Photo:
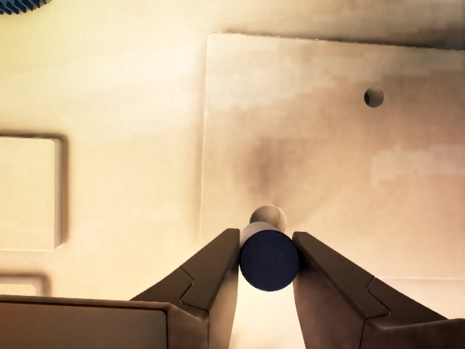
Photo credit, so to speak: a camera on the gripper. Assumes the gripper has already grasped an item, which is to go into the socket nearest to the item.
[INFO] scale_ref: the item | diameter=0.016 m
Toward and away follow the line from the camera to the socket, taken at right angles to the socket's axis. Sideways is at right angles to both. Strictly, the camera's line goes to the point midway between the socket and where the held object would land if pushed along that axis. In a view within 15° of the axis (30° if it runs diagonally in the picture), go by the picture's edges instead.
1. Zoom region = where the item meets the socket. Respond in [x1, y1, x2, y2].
[140, 130, 350, 340]
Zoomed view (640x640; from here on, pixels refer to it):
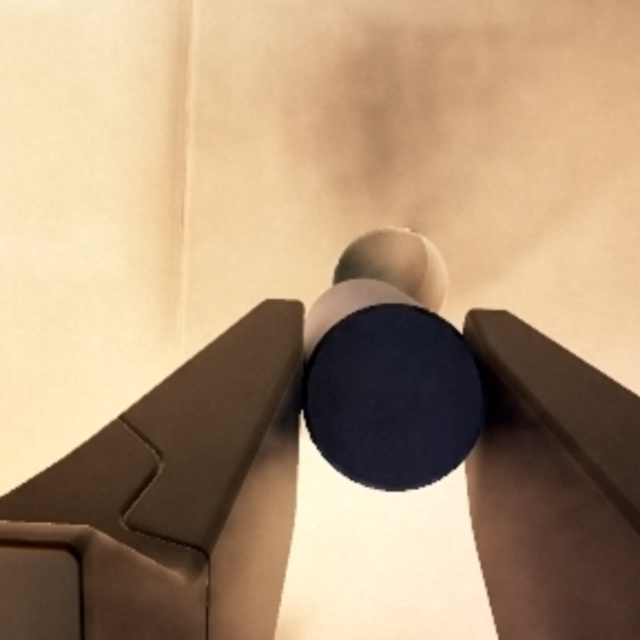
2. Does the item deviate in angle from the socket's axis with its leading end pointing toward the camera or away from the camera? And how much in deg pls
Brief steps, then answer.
Leading end at (363, 340)
30 mm back along its center line: (379, 369)
If it were straight, that would be at (406, 423)
The difference has a component of 58.1 px toward the camera
At about 9.28 px/mm, that's 58.1 / 9.28 = 6.3 mm
Its back end leans asin(6.3 / 30) = 12° that way, so its leading end points away from the camera
Final answer: away, 12°
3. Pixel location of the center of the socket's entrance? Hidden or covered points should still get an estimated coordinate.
(390, 283)
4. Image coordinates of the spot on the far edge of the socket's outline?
(419, 331)
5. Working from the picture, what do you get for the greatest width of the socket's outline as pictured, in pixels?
114 px
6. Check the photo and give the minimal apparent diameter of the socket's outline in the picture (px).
110 px
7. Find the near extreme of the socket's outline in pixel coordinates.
(361, 236)
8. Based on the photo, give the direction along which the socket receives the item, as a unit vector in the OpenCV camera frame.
[-0.07, -0.10, 0.99]
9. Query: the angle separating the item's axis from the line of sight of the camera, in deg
6°
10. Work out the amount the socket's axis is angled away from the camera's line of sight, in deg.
17°
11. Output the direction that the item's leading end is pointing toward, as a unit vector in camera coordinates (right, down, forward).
[0.02, 0.09, 1.00]
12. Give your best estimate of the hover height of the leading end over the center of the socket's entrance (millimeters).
18.5 mm
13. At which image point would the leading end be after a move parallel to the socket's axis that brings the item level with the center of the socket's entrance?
(344, 303)
